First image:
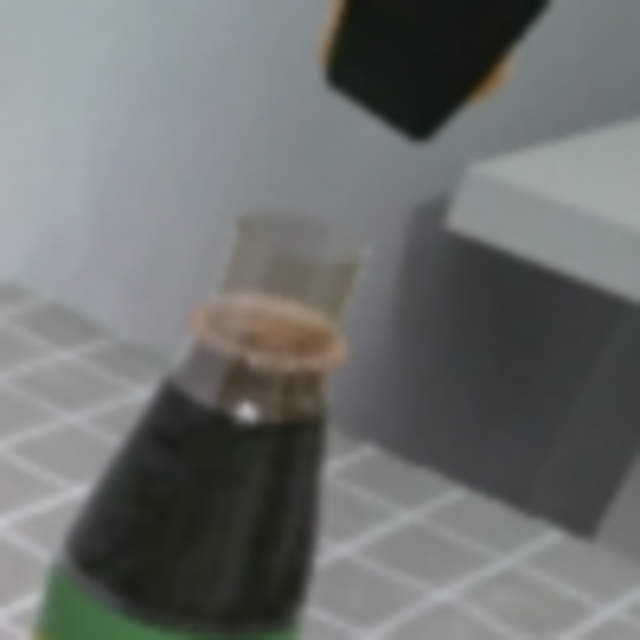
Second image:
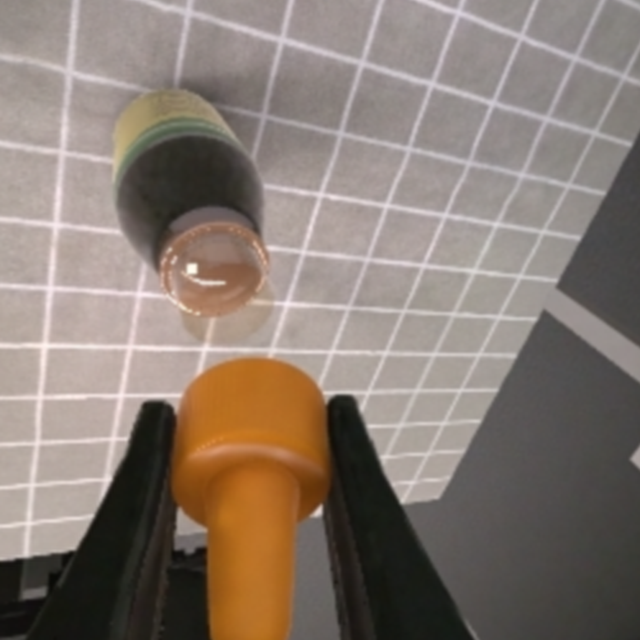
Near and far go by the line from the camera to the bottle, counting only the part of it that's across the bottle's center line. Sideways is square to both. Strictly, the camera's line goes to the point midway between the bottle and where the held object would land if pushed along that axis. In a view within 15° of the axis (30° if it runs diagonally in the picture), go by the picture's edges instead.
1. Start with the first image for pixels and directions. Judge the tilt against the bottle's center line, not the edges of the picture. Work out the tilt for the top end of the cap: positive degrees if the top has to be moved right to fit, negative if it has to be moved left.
+3°

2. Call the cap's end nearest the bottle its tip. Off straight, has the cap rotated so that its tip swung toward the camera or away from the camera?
Away from the camera

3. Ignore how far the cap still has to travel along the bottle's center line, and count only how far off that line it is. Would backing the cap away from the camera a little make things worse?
No

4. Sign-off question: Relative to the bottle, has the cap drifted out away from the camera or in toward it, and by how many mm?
In toward the camera, 2.1 mm

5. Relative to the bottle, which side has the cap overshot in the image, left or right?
Right
